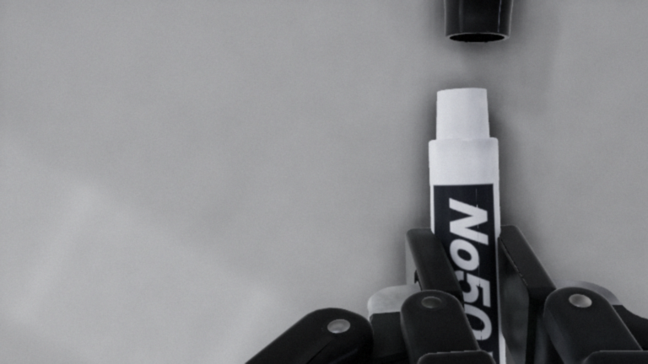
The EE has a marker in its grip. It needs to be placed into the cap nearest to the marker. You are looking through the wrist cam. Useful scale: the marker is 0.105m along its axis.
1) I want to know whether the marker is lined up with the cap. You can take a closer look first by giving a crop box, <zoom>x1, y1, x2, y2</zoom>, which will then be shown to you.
<zoom>310, 0, 610, 300</zoom>
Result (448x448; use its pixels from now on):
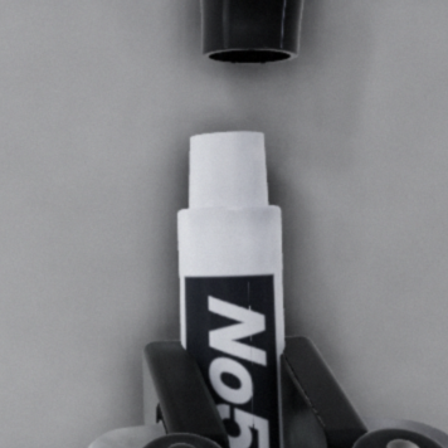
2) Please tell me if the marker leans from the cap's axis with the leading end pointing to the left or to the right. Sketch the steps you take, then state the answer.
Leading end at (226, 136)
30 mm back along its center line: (231, 315)
If it were straight, that would be at (218, 315)
The difference has a component of 12.6 px to the right
At about 6.08 px/mm, that's 12.6 / 6.08 = 2.1 mm
Its tail end leans asin(2.1 / 30) = 4° that way, so its leading end points to the left
So: left
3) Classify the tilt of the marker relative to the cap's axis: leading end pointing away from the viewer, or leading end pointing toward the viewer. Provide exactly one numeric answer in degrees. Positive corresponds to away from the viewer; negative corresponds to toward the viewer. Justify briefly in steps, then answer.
If it were straight, the marker would be seen about 85° from end-on
It's seen about 84° from end-on
Its tail end leans 85 - 84 = 1° toward the viewer, so its leading end points away from the viewer
So: 1
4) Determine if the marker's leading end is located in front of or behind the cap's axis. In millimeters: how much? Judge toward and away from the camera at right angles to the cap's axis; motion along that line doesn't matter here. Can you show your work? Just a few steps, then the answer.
Leading end at (226, 136), cap at (249, 56)
Gap along the axis ≈ 13.1 mm
Pushed straight in, it lands at (229, 56)
Its miss has a component of 0.1 px away from the viewer
Scale that way ≈ 1.01 px/mm
Offset = 0.1 / 1.01 = 0.1 mm
So: 0.1 mm behind
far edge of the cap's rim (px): (248, 63)
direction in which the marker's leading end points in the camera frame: [-0.03, -1.00, -0.02]
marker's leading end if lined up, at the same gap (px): (245, 136)
